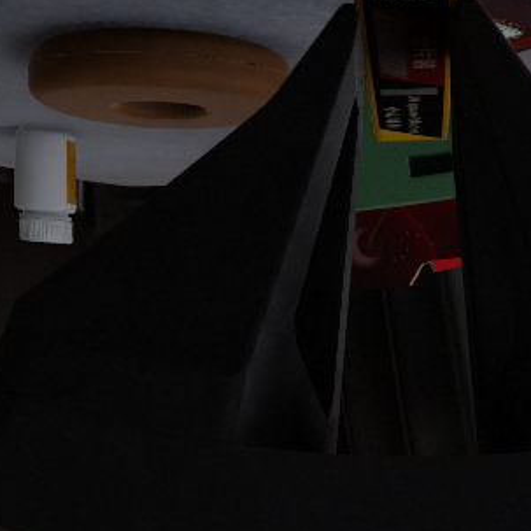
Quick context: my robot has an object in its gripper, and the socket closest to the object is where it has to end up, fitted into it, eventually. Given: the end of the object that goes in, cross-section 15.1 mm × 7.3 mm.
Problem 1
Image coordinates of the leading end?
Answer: (411, 126)

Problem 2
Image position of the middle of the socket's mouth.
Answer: (430, 164)

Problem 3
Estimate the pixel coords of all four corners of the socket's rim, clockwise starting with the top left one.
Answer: (406, 156), (450, 149), (454, 171), (409, 177)

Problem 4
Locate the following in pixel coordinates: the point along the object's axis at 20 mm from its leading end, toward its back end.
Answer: (409, 86)

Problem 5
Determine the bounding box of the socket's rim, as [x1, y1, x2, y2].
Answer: [406, 149, 454, 177]

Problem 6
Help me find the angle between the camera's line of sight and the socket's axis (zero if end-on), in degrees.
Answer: 5

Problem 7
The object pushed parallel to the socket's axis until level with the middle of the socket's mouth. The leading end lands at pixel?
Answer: (430, 165)

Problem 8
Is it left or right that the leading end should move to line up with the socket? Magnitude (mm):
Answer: 0 mm

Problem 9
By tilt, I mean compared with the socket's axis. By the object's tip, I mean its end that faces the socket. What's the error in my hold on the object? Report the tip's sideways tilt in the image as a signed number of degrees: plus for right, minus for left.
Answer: -2°

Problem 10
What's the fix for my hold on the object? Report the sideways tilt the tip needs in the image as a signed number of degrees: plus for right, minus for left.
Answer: 2°

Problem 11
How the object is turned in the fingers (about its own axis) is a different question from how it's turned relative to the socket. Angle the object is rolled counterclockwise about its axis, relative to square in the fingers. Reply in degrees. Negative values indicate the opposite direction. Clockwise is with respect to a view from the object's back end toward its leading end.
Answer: 2

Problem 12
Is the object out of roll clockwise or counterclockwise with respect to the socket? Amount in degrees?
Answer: 6 degrees clockwise

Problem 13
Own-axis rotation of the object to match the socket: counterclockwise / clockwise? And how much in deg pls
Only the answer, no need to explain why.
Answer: 6 degrees counterclockwise

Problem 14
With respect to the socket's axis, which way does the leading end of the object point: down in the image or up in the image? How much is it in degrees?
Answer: 15 degrees down
